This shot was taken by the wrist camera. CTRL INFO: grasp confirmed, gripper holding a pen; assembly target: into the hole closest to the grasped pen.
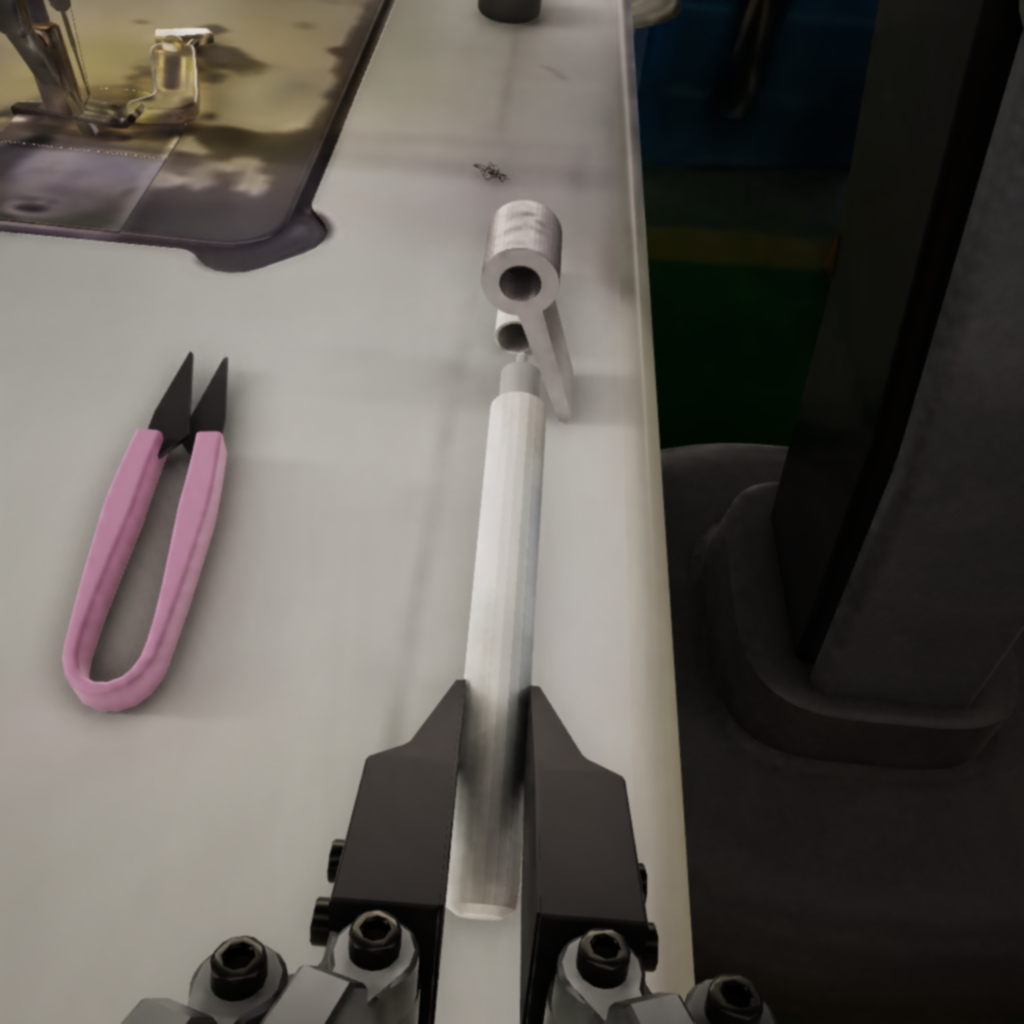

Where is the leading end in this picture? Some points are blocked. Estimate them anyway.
(522, 353)
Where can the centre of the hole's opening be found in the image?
(520, 284)
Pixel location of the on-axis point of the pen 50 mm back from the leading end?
(508, 546)
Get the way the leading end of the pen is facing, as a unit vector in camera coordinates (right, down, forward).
[0.06, -0.85, 0.52]
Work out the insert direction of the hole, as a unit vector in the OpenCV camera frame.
[0.06, -0.76, 0.65]
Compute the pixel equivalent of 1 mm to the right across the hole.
4.1
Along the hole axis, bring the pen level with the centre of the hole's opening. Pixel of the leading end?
(527, 291)
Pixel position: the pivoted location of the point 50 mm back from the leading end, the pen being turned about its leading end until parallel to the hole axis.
(508, 523)
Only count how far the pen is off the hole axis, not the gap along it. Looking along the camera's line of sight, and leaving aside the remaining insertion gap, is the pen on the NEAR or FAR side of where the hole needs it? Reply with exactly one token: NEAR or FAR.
FAR
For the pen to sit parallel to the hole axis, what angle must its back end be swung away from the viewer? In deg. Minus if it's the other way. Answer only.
-9
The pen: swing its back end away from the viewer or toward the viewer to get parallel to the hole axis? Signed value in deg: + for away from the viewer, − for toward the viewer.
-9
